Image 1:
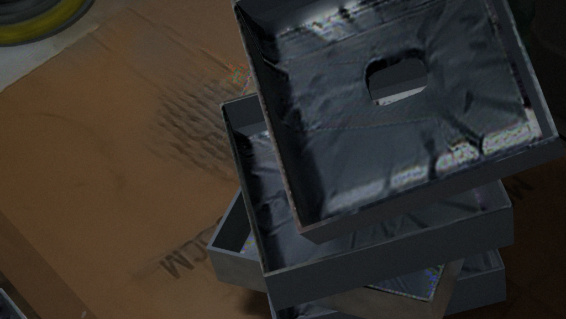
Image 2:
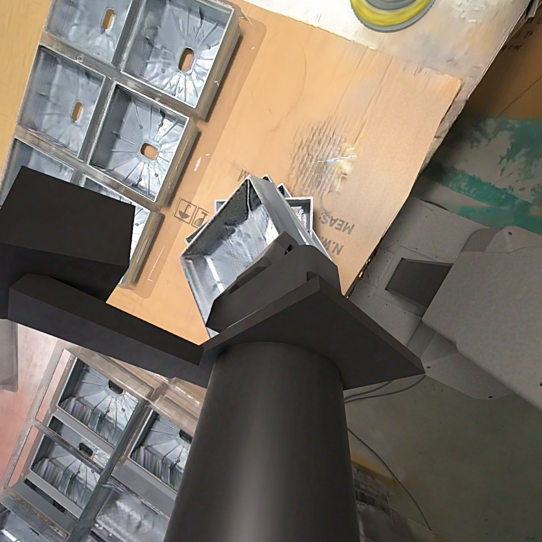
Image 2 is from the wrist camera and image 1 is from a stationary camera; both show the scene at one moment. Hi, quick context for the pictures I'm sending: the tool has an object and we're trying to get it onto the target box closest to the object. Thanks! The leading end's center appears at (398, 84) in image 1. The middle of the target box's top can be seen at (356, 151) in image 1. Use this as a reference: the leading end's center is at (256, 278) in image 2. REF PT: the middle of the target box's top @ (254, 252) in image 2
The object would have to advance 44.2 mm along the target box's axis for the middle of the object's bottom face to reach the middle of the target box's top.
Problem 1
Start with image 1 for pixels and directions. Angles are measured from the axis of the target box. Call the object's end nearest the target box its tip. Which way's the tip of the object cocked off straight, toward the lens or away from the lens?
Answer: Away
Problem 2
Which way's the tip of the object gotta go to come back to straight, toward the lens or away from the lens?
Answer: Toward
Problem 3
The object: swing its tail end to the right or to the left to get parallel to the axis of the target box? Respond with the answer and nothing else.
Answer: Right
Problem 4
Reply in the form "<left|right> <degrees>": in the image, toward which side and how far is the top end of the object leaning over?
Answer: left 12
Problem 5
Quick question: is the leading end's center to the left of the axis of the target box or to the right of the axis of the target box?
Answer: Right
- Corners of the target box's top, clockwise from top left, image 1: (218, 102), (436, 41), (514, 207), (263, 278)
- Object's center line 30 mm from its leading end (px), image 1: (384, 65)
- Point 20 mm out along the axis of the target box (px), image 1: (351, 126)
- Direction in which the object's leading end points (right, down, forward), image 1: [0.33, 0.24, 0.91]
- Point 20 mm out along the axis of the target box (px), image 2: (250, 253)
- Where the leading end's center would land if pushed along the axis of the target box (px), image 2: (265, 273)
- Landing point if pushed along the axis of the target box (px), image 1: (406, 142)
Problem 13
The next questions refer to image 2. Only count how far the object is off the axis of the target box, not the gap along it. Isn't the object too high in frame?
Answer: No
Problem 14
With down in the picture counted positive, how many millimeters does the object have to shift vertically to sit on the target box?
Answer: -24.7 mm
